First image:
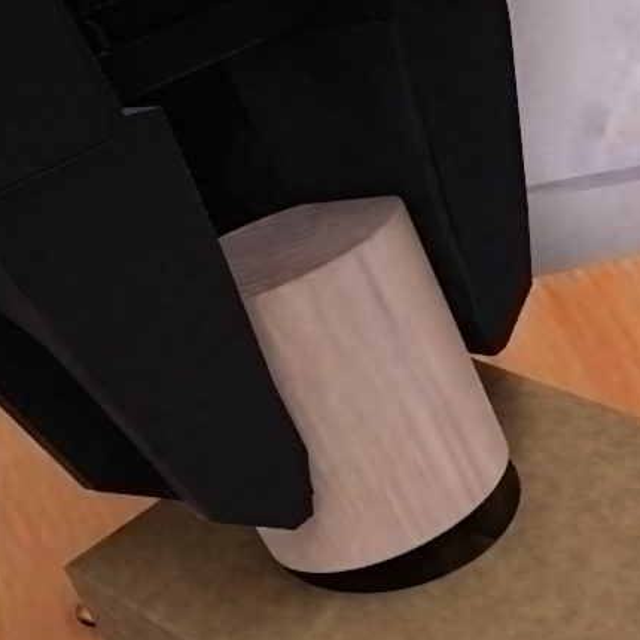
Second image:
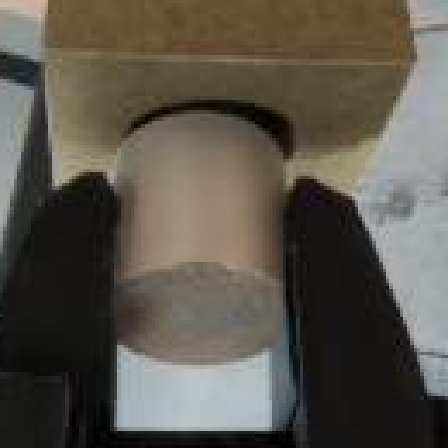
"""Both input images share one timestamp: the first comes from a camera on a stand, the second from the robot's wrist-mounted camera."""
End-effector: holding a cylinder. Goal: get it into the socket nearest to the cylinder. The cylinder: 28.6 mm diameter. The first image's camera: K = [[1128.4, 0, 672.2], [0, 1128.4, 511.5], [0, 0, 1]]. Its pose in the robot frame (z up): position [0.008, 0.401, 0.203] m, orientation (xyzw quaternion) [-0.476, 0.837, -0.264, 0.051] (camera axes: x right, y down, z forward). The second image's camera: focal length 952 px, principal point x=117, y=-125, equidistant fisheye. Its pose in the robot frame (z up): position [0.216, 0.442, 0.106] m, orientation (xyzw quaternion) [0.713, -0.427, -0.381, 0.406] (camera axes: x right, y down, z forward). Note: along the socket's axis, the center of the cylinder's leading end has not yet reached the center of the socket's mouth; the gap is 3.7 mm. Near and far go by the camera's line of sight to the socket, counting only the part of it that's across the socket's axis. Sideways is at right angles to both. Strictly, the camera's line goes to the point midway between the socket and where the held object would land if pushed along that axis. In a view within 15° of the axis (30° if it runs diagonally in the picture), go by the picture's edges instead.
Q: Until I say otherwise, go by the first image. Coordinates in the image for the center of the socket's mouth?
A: x=395, y=503
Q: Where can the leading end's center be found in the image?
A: x=391, y=494
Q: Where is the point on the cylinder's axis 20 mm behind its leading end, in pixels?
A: x=311, y=339
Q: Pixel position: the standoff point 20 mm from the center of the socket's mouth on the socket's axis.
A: x=354, y=360
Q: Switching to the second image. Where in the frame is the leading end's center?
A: x=198, y=169
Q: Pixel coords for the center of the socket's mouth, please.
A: x=211, y=144
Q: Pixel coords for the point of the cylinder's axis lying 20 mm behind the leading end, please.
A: x=199, y=265
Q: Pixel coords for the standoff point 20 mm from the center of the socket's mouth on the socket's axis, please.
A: x=211, y=255
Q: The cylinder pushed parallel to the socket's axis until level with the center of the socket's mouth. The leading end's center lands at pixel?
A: x=198, y=150
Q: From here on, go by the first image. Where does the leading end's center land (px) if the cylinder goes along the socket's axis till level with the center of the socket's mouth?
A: x=398, y=519
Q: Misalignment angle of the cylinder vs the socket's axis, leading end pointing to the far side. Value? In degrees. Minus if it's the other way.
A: -12
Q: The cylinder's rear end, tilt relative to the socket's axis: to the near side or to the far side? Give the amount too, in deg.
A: 12° to the far side
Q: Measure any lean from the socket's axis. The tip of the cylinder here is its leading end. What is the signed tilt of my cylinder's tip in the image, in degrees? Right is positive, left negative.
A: 10°
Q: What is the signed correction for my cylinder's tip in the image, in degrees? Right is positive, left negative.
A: -10°
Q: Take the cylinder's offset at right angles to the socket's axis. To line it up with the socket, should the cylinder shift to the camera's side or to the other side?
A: the other side
